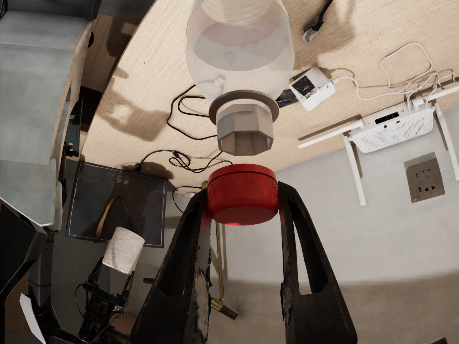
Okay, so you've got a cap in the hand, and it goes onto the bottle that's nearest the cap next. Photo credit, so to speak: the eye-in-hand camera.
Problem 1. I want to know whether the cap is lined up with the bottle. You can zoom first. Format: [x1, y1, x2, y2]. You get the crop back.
[160, 90, 300, 230]
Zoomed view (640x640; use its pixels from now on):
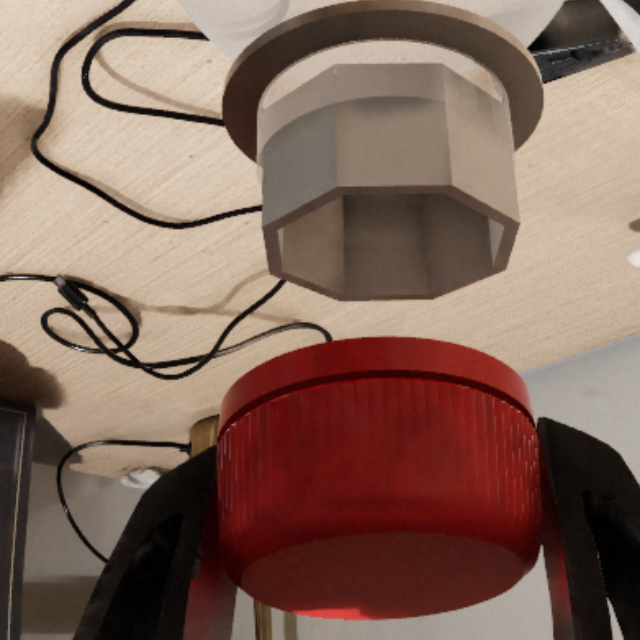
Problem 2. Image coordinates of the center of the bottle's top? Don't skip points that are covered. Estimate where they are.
[390, 250]
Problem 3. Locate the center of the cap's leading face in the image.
[375, 417]
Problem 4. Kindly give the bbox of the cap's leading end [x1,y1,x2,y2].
[219, 335, 530, 479]
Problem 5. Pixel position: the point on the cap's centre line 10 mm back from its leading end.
[379, 511]
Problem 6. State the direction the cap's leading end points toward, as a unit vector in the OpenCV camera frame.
[-0.02, -0.87, 0.49]
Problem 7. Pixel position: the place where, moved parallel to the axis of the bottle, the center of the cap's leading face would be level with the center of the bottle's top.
[370, 288]
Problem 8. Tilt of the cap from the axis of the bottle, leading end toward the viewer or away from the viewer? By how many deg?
Away, 9°
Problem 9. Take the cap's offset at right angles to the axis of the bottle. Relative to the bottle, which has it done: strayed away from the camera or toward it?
away
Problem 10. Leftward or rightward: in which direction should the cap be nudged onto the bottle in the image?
Rightward
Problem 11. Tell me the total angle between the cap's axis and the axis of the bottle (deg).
9°
